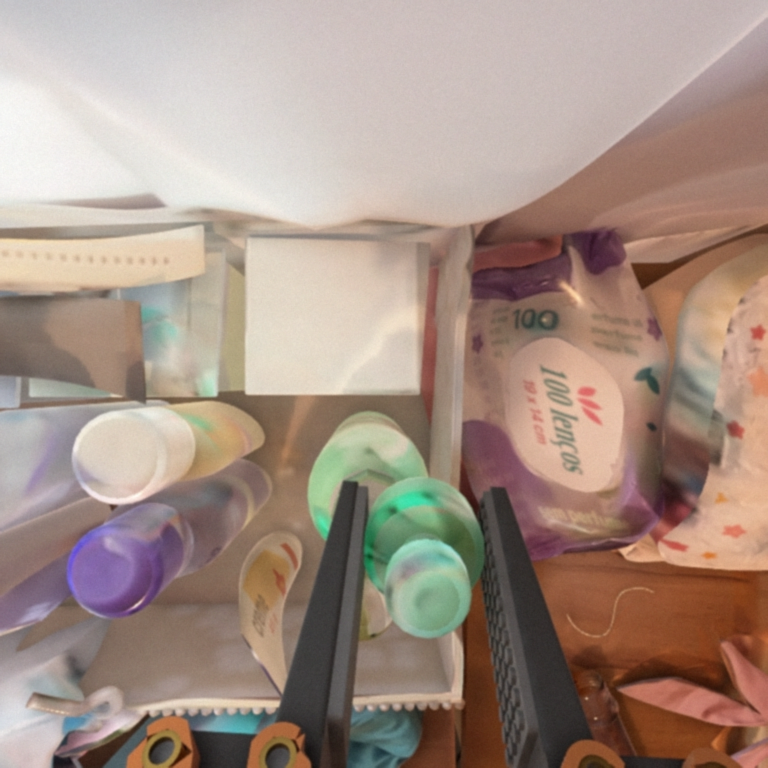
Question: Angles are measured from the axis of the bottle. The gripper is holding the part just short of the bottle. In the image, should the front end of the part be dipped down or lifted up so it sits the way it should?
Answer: down
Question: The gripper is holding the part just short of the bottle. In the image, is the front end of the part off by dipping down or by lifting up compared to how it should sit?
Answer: up
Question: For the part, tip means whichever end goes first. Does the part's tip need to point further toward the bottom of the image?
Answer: Yes
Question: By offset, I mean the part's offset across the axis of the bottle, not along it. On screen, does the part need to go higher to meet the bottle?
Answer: No
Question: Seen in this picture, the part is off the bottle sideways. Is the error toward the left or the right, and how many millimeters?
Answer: Toward the right, 16 mm
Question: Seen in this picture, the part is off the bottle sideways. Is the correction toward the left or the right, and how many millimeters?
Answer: Toward the left, 16 mm
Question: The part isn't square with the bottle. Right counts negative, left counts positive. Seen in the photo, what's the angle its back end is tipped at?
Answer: 4°
